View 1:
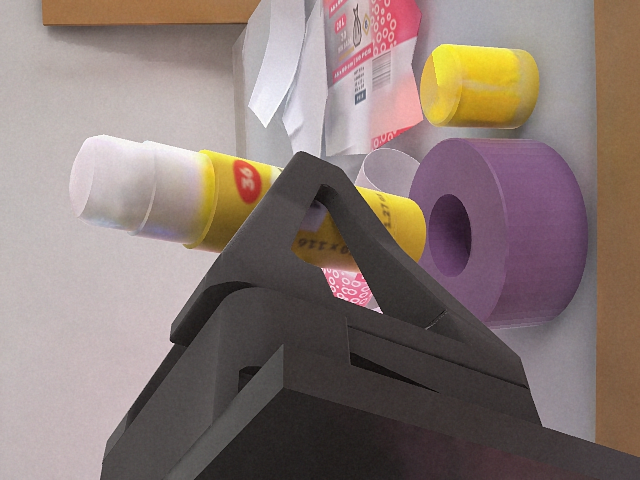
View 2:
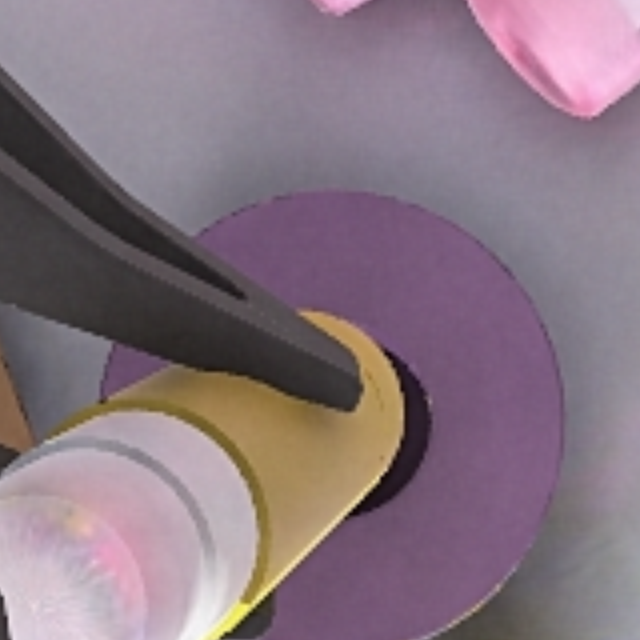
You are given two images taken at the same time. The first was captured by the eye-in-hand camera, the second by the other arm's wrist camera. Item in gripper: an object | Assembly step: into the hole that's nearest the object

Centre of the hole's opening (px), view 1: [448, 235]
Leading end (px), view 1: [399, 238]
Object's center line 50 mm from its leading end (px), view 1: [257, 210]
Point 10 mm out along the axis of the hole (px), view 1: [420, 236]
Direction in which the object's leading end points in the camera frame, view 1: [0.81, 0.14, 0.56]
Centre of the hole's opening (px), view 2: [330, 418]
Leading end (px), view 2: [306, 409]
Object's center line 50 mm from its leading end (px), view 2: [194, 490]
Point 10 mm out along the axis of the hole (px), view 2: [326, 409]
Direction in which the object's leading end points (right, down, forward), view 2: [0.19, -0.09, 0.98]
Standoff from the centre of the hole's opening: 18 mm
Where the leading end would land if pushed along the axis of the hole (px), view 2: [316, 424]
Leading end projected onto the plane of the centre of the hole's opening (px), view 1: [452, 235]
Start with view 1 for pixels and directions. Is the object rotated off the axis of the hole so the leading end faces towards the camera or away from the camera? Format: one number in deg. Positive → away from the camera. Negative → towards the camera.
16
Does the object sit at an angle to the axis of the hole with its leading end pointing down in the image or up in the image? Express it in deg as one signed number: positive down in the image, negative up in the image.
10
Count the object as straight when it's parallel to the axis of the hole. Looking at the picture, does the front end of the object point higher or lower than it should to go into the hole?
lower
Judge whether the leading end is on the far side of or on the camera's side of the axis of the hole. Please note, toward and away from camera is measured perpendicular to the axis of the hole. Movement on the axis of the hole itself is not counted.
Camera's side
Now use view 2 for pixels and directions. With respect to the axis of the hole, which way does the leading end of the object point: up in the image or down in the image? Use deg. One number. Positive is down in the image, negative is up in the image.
-16
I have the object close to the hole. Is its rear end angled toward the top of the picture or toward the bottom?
Bottom
